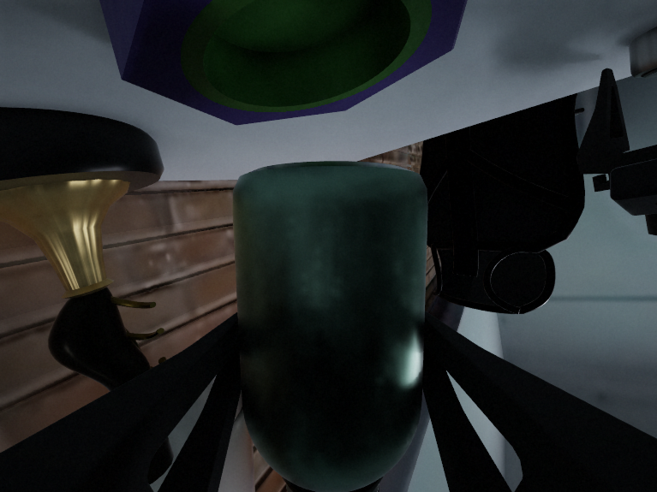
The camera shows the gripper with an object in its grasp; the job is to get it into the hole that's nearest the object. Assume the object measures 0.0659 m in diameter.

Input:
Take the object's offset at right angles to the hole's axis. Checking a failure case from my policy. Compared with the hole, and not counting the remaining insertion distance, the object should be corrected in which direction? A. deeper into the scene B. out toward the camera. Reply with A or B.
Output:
A
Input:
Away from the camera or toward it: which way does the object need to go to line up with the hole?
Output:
away
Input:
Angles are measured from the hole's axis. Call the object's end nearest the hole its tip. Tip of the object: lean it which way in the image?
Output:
Left
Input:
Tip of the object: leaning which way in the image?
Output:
Right
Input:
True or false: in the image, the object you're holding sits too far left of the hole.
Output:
True
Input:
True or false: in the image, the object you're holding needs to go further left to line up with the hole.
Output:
False
